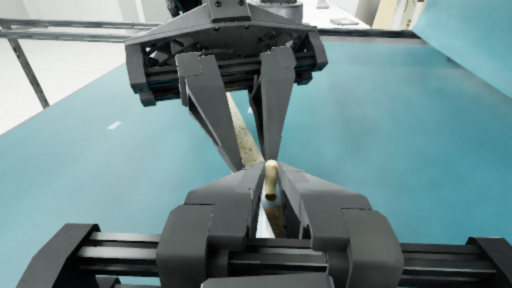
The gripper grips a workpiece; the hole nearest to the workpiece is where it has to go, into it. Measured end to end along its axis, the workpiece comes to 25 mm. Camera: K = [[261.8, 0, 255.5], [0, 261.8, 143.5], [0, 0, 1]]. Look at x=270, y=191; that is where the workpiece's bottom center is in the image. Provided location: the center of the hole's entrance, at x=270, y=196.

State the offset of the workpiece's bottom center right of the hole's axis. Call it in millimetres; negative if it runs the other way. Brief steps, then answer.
Bottom at x=270, y=191, hole at x=270, y=196
Gap along the axis ≈ 0.3 mm
Pushed straight in, it lands at x=270, y=191
Its miss has a component of 0.8 px left
Scale that way ≈ 1.49 px/mm
Offset = 0.8 / 1.49 = 0.5 mm
=> -0.5
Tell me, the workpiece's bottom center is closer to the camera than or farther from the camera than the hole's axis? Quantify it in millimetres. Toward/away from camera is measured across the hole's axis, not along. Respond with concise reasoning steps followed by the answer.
Bottom at x=270, y=191, hole at x=270, y=196
Gap along the axis ≈ 0.3 mm
Pushed straight in, it lands at x=270, y=191
Its miss has a component of 5.3 px farther from the camera
Scale that way ≈ 1.08 px/mm
Offset = 5.3 / 1.08 = 4.9 mm
=> 4.9 mm farther
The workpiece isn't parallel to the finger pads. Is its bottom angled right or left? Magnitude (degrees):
0°
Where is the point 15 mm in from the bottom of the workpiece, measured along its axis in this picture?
x=271, y=174
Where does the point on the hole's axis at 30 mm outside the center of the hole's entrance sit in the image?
x=272, y=161
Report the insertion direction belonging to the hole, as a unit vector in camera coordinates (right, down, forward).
[0.00, 0.82, 0.57]
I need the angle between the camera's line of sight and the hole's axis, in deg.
44
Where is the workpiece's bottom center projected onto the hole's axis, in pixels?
x=270, y=196
